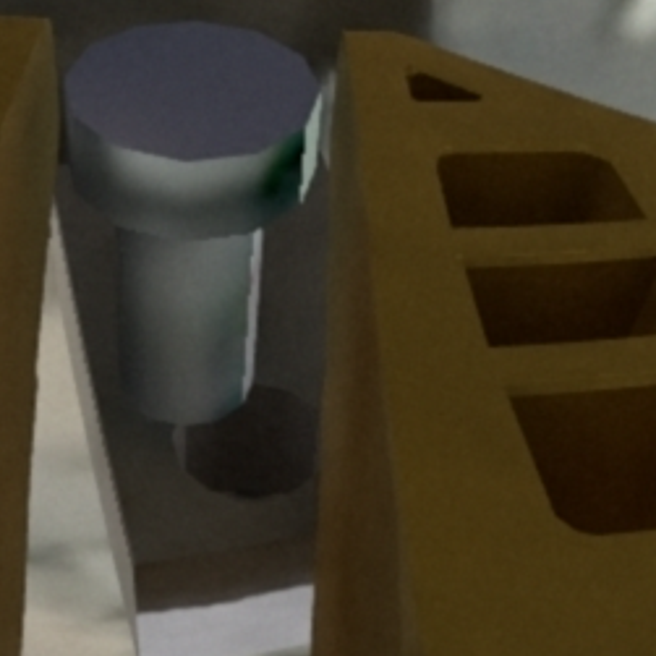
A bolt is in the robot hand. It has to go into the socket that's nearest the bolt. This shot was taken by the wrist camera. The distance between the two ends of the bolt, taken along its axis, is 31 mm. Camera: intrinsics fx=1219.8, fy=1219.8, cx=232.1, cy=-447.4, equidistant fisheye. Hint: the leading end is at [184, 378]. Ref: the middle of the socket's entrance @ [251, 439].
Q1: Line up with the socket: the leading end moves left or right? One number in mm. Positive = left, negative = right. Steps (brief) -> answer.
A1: Leading end at [184, 378], socket at [251, 439]
Gap along the axis ≈ 2.1 mm
Pushed straight in, it lands at [184, 393]
Its miss has a component of 67.4 px left
Scale that way ≈ 12.29 px/mm
Offset = 67.4 / 12.29 = 5.5 mm
So: -5.5
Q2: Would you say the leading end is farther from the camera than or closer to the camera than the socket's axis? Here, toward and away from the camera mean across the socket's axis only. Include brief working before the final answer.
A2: Leading end at [184, 378], socket at [251, 439]
Gap along the axis ≈ 2.1 mm
Pushed straight in, it lands at [184, 393]
Its miss has a component of 45.0 px farther from the camera
Scale that way ≈ 8.89 px/mm
Offset = 45.0 / 8.89 = 5.1 mm
So: Farther
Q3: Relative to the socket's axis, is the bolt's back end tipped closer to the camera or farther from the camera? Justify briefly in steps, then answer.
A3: Leading end at [184, 378]
30 mm back along its center line: [192, 97]
If it were straight, that would be at [183, 106]
The difference has a component of 10.0 px farther from the camera
At about 8.42 px/mm, that's 10.0 / 8.42 = 1.2 mm
Its back end leans asin(1.2 / 30) = 2° that way, so its leading end points closer to the camera
So: Farther
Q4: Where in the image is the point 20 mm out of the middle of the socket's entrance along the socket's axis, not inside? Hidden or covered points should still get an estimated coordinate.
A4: [258, 278]
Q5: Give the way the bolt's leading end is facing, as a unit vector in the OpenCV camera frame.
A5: [-0.04, 0.99, 0.16]
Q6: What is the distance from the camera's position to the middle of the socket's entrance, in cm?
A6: 10.7 cm
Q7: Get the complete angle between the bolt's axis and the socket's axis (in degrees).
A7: 3°
